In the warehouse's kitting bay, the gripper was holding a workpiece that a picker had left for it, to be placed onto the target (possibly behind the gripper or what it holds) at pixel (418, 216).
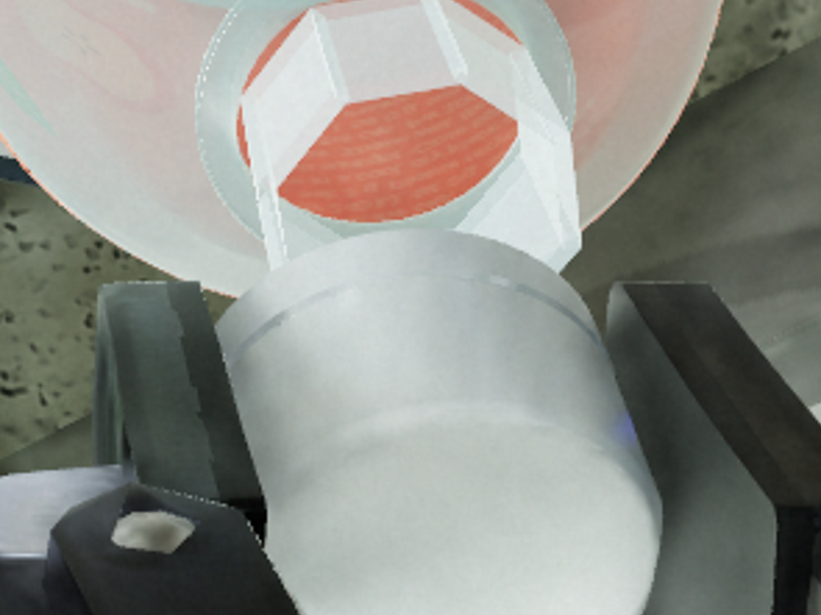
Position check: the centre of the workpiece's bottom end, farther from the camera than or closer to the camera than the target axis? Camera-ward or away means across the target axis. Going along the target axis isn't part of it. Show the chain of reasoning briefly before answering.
Leading end at [394, 390], target at [418, 216]
Gap along the axis ≈ 10.3 mm
Pushed straight on, it lands at [376, 322]
Its miss has a component of 91.2 px farther from the camera
Scale that way ≈ 11.09 px/mm
Offset = 91.2 / 11.09 = 8.2 mm
=> Farther
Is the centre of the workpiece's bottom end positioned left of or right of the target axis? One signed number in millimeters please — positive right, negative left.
-5.5
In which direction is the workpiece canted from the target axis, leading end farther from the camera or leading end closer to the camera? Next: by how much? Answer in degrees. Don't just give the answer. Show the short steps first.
Leading end at [394, 390]
20 mm back along its center line: [445, 580]
If it were straight, that would be at [435, 543]
The difference has a component of 41.1 px farther from the camera
At about 12.17 px/mm, that's 41.1 / 12.17 = 3.4 mm
Its tail end leans asin(3.4 / 20) = 10° that way, so its leading end points closer to the camera
=> Closer, 10°
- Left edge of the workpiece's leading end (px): [196, 441]
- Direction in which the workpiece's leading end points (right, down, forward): [0.01, -0.56, 0.83]
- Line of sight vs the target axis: 28°
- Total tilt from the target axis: 10°
